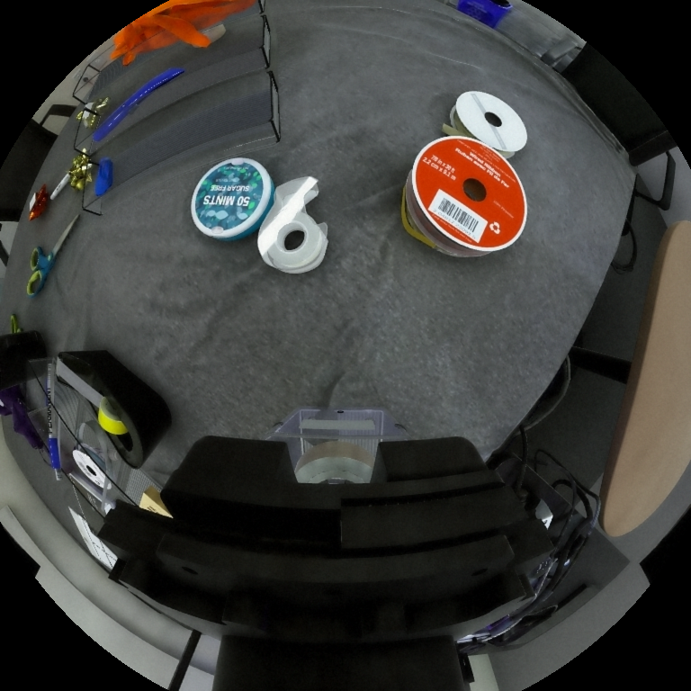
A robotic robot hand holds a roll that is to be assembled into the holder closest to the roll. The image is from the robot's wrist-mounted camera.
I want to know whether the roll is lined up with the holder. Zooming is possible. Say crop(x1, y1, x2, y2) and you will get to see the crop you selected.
crop(200, 300, 480, 580)
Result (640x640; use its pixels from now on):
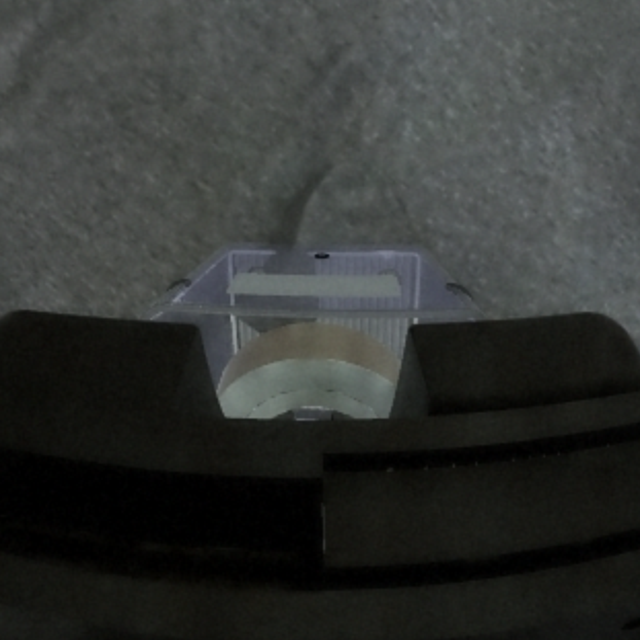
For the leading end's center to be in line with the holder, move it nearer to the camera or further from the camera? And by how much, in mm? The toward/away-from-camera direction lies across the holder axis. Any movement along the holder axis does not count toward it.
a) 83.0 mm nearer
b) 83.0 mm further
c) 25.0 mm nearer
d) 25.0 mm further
d
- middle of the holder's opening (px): (315, 448)
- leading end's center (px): (315, 405)
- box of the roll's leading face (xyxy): [218, 321, 413, 474]
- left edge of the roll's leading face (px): (218, 396)
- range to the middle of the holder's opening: 19.6 cm
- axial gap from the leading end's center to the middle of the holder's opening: 9.8 mm
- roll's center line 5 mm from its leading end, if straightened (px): (315, 416)
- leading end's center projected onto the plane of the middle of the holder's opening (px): (317, 385)
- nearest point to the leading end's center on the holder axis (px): (313, 469)
